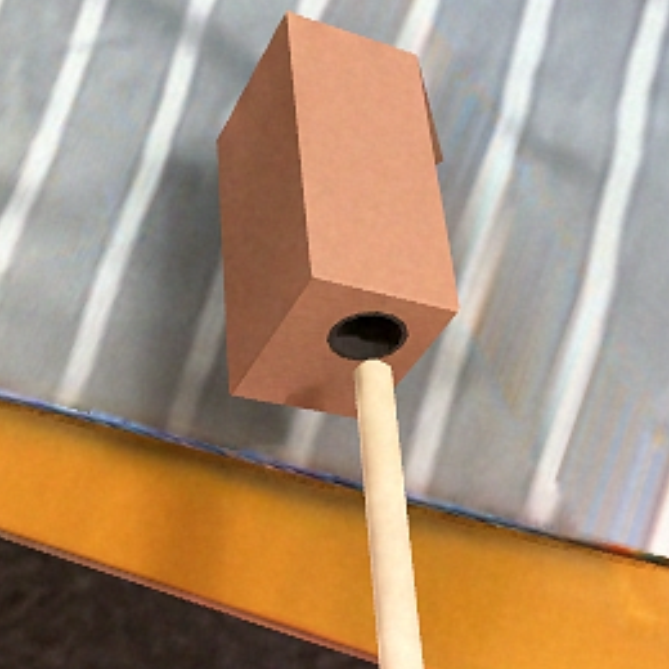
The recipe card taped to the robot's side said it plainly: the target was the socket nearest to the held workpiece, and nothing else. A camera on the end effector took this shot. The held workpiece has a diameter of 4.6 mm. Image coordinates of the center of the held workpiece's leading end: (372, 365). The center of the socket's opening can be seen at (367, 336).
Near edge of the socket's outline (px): (365, 315)
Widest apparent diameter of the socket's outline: 70 px
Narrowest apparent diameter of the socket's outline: 41 px
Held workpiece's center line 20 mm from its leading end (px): (385, 506)
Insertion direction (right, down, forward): [-0.13, -0.83, 0.54]
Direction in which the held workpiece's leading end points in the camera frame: [-0.11, -0.83, 0.55]
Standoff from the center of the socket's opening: 5.8 mm
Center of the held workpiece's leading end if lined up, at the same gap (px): (372, 374)
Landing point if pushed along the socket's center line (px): (367, 327)
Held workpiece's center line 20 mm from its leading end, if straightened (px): (389, 506)
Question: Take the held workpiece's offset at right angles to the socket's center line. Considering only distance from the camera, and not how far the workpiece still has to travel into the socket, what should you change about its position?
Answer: Move it farther from the camera
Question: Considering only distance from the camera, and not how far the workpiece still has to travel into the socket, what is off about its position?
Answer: It is too close to the camera
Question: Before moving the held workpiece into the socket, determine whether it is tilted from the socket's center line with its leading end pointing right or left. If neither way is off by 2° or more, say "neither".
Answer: neither
